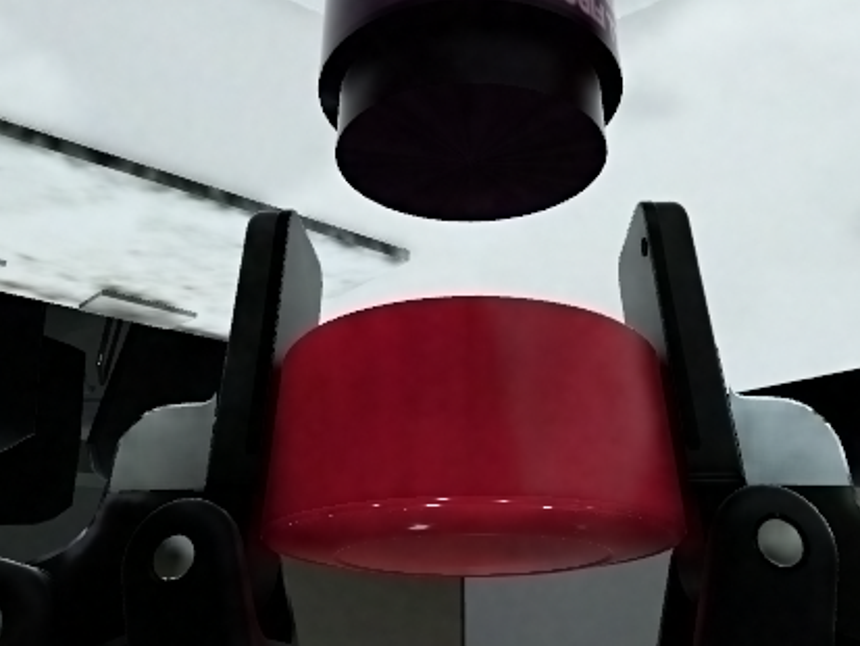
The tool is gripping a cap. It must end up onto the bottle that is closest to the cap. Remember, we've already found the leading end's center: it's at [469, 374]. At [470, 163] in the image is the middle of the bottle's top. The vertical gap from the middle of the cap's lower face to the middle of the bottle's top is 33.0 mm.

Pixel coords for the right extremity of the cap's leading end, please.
[654, 372]
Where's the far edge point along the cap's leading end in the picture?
[470, 428]
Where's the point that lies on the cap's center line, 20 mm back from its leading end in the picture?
[472, 536]
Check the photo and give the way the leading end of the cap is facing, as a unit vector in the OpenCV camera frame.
[0.00, -0.83, 0.56]
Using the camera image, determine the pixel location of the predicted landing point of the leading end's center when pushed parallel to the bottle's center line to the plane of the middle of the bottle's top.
[467, 164]
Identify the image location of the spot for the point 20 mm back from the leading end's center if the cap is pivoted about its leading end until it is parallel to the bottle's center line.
[471, 538]
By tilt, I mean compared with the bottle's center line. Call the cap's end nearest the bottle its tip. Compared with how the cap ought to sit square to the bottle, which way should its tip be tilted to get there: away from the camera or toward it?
Toward it
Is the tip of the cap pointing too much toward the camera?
No
